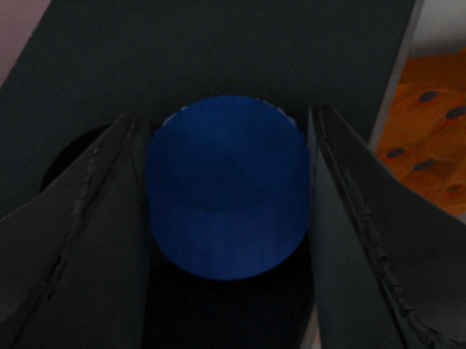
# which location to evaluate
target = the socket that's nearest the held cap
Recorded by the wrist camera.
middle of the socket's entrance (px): (124, 196)
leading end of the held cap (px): (231, 209)
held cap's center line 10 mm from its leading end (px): (227, 163)
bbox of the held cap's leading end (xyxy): [150, 146, 310, 279]
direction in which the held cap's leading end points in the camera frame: [-0.03, 0.74, 0.67]
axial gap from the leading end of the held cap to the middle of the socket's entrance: 4.4 mm
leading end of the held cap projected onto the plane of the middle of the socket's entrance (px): (232, 223)
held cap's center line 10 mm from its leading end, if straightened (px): (227, 176)
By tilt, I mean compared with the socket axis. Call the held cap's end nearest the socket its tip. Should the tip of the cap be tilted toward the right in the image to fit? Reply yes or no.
yes
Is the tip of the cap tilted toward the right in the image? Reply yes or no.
no
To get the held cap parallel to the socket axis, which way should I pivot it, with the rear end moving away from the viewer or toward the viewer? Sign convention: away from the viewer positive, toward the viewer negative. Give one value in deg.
-10.7
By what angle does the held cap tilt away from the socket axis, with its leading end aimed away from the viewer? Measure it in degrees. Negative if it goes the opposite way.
-10.7
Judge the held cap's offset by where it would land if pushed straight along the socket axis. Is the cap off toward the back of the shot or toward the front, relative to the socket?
Toward the front
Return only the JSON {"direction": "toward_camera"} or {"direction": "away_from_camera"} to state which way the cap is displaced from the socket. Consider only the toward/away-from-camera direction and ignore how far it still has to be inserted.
{"direction": "toward_camera"}
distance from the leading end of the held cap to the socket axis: 15.6 mm
